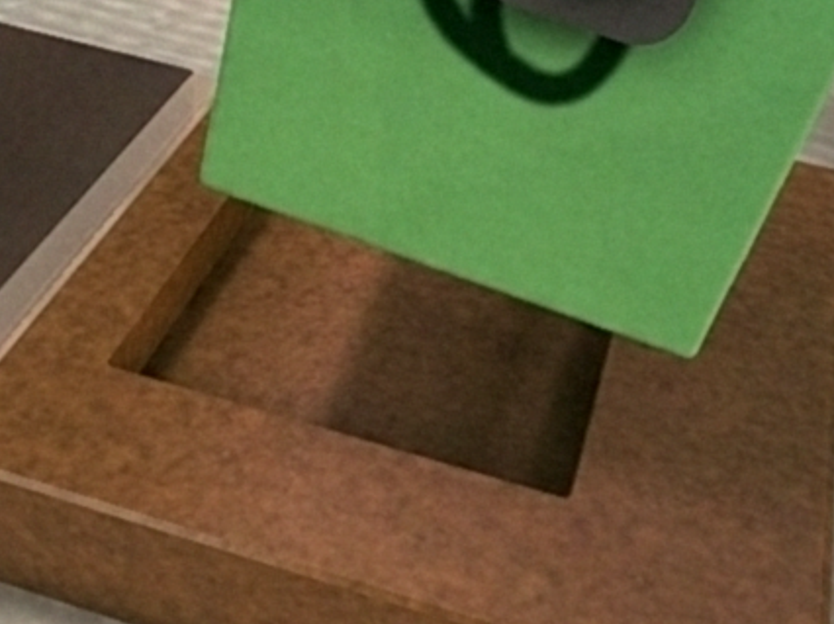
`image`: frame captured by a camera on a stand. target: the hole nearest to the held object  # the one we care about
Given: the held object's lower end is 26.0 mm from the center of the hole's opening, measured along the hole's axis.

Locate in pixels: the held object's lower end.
(488, 169)

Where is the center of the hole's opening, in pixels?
(397, 292)

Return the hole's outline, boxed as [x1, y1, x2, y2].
[105, 139, 639, 500]

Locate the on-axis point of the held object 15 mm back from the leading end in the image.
(521, 73)

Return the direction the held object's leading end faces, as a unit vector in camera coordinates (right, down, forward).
[-0.22, 0.76, 0.62]

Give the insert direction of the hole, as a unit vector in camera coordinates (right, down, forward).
[-0.08, 0.72, 0.69]

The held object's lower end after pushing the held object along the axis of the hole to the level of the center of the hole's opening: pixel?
(459, 311)

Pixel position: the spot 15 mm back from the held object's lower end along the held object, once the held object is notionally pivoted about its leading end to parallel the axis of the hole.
(507, 75)

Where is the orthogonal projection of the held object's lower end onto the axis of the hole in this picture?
(419, 151)

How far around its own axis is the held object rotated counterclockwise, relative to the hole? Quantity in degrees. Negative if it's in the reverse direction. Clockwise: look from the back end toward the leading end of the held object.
0

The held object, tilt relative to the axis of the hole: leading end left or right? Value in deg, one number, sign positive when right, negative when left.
-7

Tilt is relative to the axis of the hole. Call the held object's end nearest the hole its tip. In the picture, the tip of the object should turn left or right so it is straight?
right

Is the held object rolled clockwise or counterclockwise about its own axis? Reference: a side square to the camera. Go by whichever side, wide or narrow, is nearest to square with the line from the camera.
clockwise

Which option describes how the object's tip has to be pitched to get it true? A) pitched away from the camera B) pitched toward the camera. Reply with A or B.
A

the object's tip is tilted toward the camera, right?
yes

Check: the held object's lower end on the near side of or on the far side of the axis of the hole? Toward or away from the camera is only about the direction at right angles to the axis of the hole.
near side

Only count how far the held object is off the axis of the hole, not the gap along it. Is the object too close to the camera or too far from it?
Too close
